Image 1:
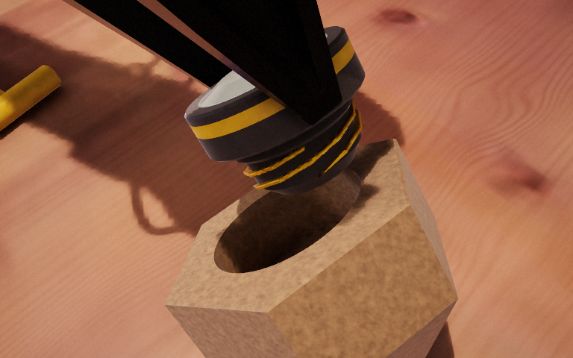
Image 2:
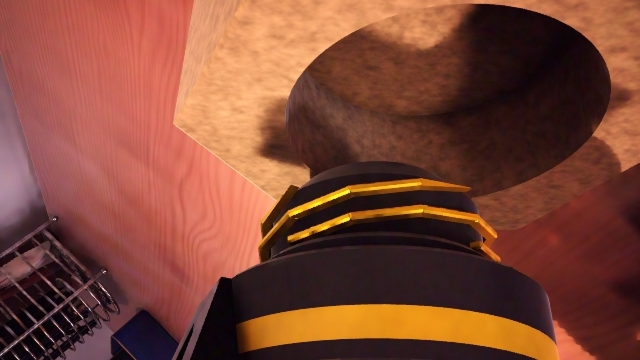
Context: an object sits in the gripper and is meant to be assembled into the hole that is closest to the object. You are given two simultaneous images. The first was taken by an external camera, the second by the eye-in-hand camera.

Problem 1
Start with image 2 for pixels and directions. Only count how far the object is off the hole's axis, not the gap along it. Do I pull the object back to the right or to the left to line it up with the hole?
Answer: right
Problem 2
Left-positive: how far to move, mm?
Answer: -12.4 mm
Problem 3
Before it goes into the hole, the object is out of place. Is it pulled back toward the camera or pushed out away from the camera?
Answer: Pushed out
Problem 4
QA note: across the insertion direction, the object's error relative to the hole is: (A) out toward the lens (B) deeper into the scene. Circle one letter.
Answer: B
